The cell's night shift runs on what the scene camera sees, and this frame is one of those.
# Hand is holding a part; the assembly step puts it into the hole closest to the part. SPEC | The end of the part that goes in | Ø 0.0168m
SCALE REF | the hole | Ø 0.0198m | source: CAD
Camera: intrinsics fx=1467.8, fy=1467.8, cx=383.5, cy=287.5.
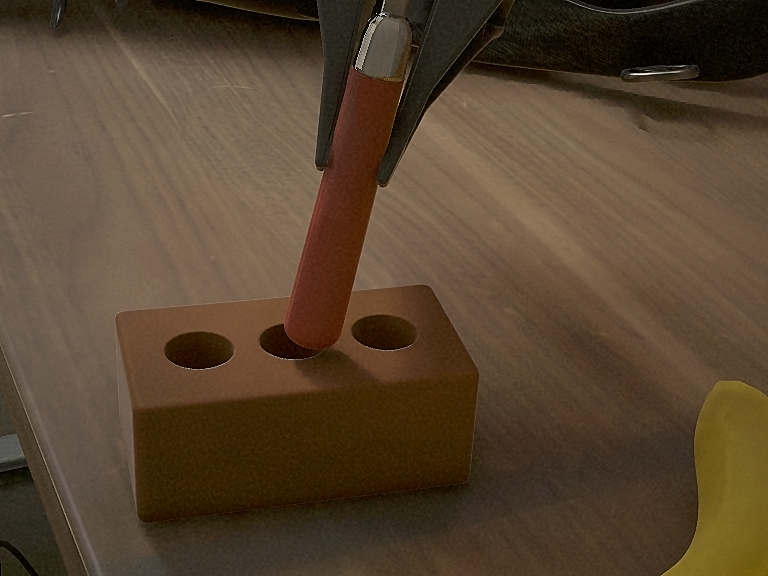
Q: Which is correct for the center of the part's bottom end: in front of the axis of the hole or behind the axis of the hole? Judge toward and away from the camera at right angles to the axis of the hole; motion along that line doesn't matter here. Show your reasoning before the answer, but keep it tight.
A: Leading end at (308, 342), hole at (293, 340)
Gap along the axis ≈ 3.4 mm
Pushed straight in, it lands at (308, 351)
Its miss has a component of 10.3 px toward the viewer
Scale that way ≈ 1.83 px/mm
Offset = 10.3 / 1.83 = 5.6 mm
So: in front
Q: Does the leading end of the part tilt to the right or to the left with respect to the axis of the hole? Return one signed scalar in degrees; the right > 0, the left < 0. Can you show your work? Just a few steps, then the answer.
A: Leading end at (308, 342)
50 mm back along its center line: (347, 192)
If it were straight, that would be at (315, 187)
The difference has a component of 31.8 px to the right
At about 3.66 px/mm, that's 31.8 / 3.66 = 8.7 mm
Its rear end leans asin(8.7 / 50) = 10° that way, so its leading end points to the left
So: -10
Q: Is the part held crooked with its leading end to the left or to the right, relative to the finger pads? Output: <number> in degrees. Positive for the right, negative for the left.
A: 0
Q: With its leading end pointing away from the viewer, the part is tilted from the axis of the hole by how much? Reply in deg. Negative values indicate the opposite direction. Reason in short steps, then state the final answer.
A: If it were straight, the part would be seen about 58° from end-on
It's seen about 57° from end-on
Its rear end leans 58 - 57 = 1° toward the viewer, so its leading end points away from the viewer
So: 1
